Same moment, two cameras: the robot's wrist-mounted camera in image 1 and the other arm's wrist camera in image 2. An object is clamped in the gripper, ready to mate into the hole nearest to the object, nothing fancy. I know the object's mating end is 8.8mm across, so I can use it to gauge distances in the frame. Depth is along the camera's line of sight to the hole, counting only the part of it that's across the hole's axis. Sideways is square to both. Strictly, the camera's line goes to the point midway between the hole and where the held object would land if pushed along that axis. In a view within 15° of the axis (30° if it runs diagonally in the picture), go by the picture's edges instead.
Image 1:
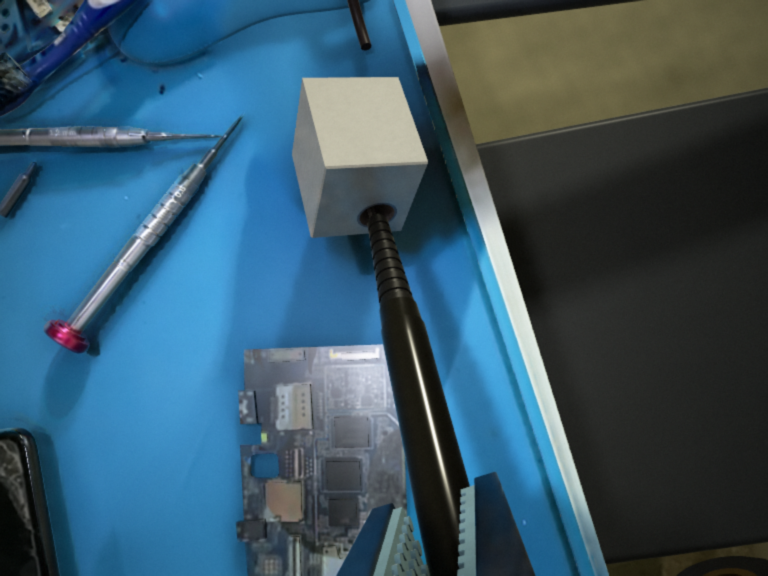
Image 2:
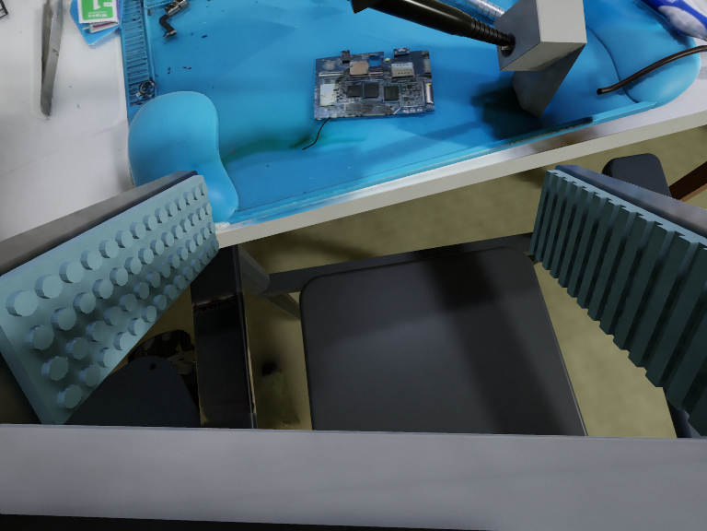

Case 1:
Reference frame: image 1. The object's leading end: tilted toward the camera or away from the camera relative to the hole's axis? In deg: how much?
12 degrees away
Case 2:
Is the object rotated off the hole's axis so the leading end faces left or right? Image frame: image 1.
Right
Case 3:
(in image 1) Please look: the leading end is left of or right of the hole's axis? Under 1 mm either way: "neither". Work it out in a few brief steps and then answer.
Leading end at [376, 219], hole at [377, 215]
Gap along the axis ≈ 3.1 mm
Pushed straight in, it lands at [374, 211]
Its miss has a component of 1.3 px left
Scale that way ≈ 3.21 px/mm
Offset = 1.3 / 3.21 = 0.4 mm
=> neither
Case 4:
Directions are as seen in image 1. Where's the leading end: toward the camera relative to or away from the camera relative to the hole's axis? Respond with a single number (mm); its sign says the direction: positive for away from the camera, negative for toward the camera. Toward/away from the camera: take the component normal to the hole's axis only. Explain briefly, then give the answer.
Image 1: leading end at [376, 219], hole at [377, 215]
Image 2: leading end at [506, 41], hole at [508, 45]
Let g be the gap along the axis, d the offset away from image 1's camera, and s the offset to the right in image 1
s ≈ -0.4 mm
In image 1 it looks 1.1 mm out along the axis: 0.83 g + 0.56 d = 1.1
In image 2 it looks -2.2 mm across the axis (down is positive): 0.77 d + 0.64 s = -2.2
Solving: g = 3.0 mm, d = -2.5 mm
=> -2.5
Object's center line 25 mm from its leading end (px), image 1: [391, 279]
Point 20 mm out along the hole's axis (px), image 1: [392, 269]
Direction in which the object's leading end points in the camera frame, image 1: [-0.17, -0.75, 0.64]
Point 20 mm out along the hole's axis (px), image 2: [481, 45]
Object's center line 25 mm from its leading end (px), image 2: [478, 30]
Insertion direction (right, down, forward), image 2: [0.93, -0.17, 0.32]
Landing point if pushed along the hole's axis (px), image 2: [510, 41]
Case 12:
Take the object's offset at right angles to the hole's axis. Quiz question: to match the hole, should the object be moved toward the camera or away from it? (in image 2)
Away from it
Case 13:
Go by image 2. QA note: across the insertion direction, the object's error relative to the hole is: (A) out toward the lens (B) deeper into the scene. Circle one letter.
A
